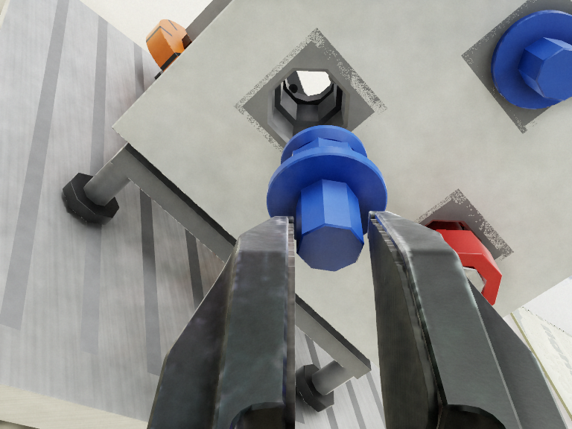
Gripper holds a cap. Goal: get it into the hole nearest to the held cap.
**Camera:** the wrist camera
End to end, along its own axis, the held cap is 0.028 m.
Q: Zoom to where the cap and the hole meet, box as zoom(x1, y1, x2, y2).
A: zoom(240, 20, 500, 280)
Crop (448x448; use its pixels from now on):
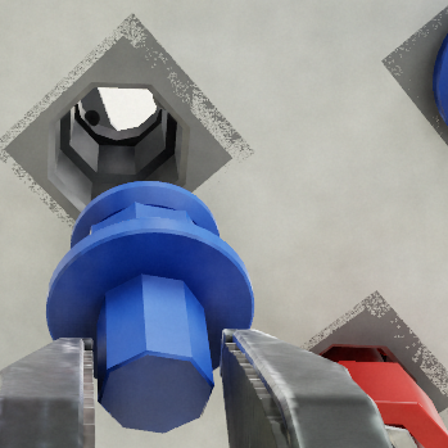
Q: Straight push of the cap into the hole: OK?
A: No. Swing the cap's rear end 13 degrees toward the camera, pivoting on its leading end. Shift the cap 3 mm left and 2 mm toward the camera. Then slide it straight in.
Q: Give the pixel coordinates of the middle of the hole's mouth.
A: (118, 153)
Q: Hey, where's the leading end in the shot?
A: (144, 235)
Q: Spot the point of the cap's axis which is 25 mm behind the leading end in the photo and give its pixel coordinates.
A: (154, 375)
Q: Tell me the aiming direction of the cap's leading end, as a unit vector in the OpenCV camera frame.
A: [0.01, -0.65, 0.76]
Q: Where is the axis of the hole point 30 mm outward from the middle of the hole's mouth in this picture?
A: (117, 226)
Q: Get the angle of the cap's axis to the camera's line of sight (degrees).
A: 35 degrees
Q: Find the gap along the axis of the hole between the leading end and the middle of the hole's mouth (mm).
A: 29 mm
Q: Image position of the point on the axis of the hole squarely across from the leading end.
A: (117, 223)
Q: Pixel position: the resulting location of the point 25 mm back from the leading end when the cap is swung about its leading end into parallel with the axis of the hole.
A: (148, 328)
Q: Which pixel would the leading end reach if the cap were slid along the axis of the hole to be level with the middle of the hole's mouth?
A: (140, 163)
